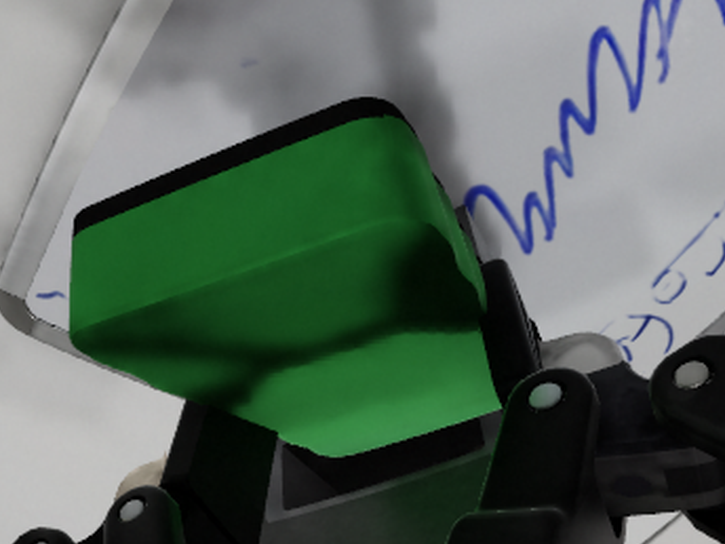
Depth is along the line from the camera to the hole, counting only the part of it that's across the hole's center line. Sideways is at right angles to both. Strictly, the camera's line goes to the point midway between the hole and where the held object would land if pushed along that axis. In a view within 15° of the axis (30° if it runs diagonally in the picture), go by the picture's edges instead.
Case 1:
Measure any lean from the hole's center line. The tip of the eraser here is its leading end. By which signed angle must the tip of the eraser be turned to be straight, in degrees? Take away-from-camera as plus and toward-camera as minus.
-20.3°
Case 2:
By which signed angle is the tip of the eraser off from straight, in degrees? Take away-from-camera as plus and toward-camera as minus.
+20.3°
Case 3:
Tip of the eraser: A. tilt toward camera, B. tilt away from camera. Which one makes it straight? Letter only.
A
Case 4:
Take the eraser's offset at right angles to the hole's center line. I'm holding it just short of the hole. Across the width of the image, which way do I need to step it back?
To the left.
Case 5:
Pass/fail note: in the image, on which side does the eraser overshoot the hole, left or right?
Right
